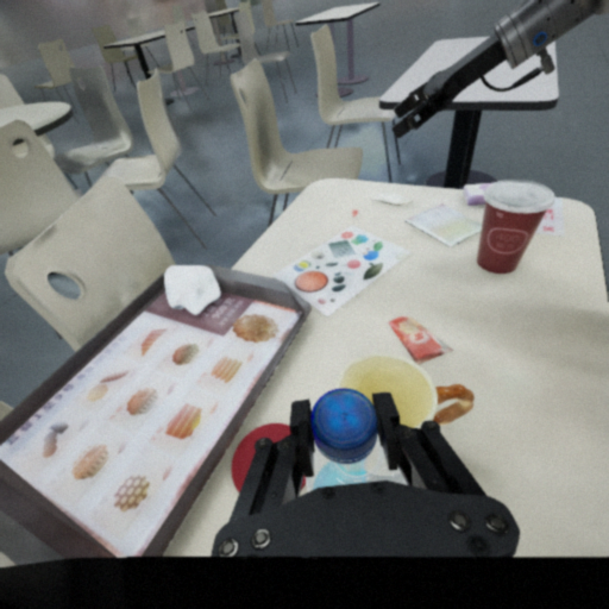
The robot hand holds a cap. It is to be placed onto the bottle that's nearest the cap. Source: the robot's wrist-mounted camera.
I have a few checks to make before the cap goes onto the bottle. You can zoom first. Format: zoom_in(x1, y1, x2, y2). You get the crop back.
zoom_in(260, 390, 390, 520)
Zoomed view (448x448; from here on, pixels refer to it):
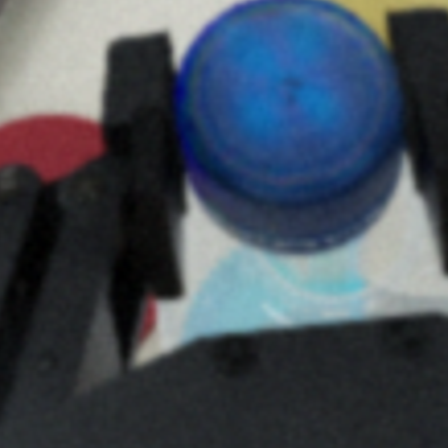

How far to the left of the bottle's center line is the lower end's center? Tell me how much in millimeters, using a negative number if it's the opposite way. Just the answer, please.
5.0

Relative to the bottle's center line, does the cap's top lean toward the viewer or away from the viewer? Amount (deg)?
toward, 1°

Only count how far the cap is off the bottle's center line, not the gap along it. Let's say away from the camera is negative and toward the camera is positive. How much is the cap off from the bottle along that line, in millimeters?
+7.0 mm

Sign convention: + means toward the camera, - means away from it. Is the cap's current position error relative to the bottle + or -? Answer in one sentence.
The error is +.

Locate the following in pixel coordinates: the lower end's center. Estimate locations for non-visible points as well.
(291, 145)

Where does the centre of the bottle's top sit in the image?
(326, 171)

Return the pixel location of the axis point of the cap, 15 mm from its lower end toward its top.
(287, 95)

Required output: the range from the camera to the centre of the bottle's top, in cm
21.2 cm

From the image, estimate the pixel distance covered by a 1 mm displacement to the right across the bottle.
6.3

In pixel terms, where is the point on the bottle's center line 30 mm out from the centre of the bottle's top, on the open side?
(322, 76)

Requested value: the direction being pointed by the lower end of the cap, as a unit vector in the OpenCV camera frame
[0.12, 0.71, 0.70]

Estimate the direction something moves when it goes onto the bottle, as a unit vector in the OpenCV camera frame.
[0.11, 0.72, 0.69]

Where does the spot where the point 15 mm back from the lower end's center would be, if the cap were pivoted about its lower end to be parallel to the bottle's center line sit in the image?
(287, 93)

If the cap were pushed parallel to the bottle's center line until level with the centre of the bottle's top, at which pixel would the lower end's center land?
(297, 215)
